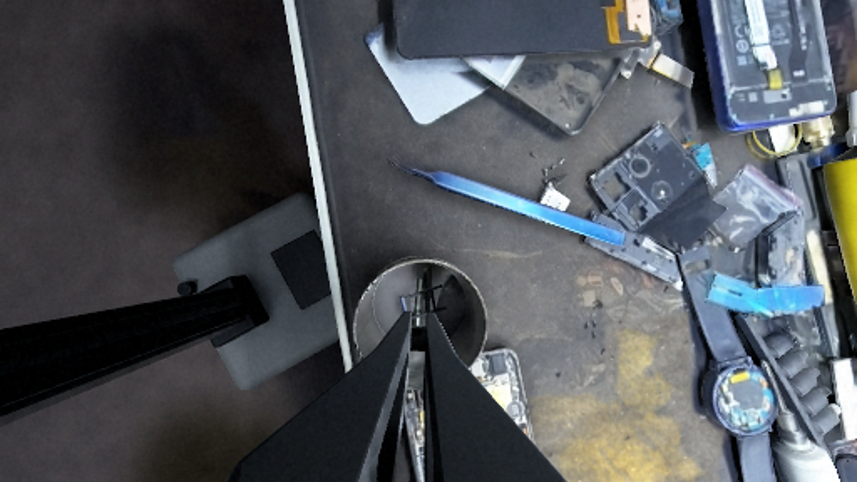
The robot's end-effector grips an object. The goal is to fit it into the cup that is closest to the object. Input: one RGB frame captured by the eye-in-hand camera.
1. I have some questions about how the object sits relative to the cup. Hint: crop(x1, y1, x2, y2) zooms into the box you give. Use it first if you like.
crop(280, 220, 530, 470)
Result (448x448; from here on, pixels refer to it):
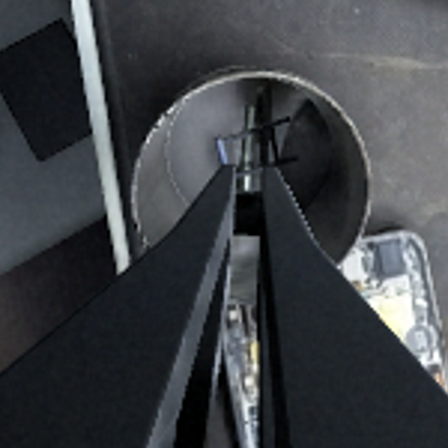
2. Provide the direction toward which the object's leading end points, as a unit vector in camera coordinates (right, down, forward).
[-0.05, 0.12, 0.99]
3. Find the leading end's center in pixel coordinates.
(247, 209)
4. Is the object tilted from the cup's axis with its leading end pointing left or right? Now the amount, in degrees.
Can't tell exactly from this view: probably between 6 degrees left and 29 degrees right. A closer look or another angle would help.
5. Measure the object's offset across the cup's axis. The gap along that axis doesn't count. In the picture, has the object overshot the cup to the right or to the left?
It has overshot to the left.
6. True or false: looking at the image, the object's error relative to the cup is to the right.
False
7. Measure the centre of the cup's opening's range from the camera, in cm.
13.2 cm
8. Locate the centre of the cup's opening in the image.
(252, 188)
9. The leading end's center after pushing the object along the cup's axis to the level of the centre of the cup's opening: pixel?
(247, 202)
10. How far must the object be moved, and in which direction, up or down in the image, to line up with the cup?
3.3 mm up
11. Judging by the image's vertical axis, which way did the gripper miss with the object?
Down
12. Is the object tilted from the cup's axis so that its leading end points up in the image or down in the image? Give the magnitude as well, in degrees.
Can't tell exactly from this view: somewhere between 9 degrees up and 25 degrees down. I'd look again from closer, or from another side.
